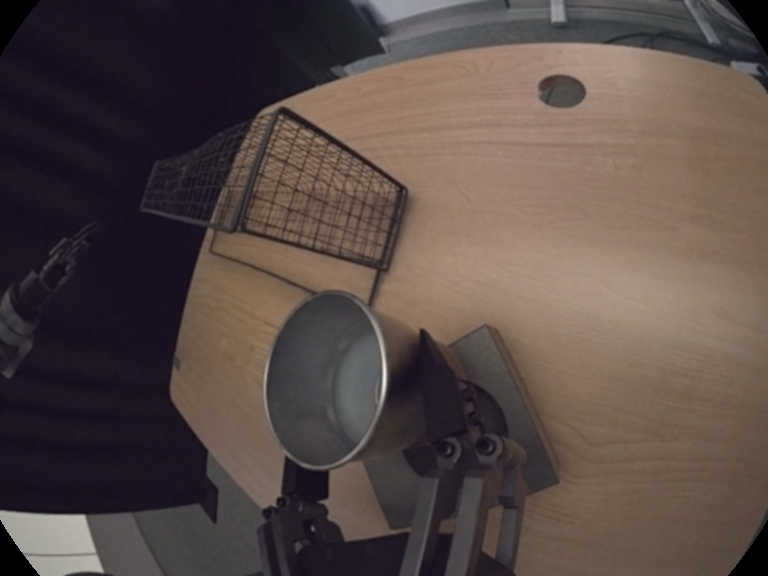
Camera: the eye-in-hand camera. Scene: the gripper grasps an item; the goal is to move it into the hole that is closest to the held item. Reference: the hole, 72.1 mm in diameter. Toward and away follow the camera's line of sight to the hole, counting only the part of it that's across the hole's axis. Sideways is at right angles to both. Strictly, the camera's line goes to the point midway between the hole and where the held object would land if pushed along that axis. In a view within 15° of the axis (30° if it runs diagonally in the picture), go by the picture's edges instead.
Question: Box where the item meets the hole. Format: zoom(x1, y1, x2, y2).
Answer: zoom(220, 256, 540, 576)
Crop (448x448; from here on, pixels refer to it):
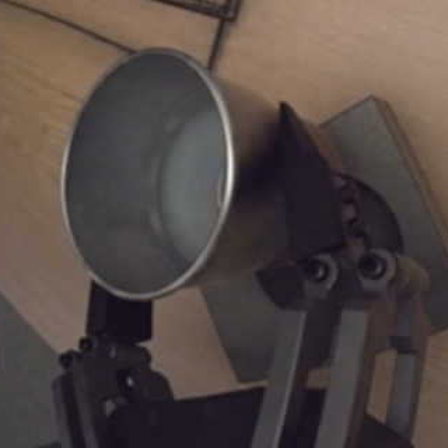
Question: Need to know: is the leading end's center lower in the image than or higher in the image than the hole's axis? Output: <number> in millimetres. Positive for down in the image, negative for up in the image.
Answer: -33.5
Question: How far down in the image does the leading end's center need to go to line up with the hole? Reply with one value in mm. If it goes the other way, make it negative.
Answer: 33.5
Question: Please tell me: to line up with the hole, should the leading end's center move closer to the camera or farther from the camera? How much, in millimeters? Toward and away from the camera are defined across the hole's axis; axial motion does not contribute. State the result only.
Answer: closer, 7.9 mm
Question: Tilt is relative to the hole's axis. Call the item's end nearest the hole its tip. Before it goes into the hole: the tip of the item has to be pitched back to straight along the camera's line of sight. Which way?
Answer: Away from the lens
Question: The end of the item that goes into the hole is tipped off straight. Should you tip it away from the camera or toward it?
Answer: away
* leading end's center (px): (275, 189)
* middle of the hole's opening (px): (322, 251)
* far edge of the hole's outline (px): (254, 272)
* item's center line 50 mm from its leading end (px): (201, 181)
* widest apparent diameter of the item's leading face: 151 px
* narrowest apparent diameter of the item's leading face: 131 px
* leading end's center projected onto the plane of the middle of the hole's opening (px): (281, 188)
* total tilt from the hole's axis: 9°
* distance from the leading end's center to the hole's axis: 34.4 mm
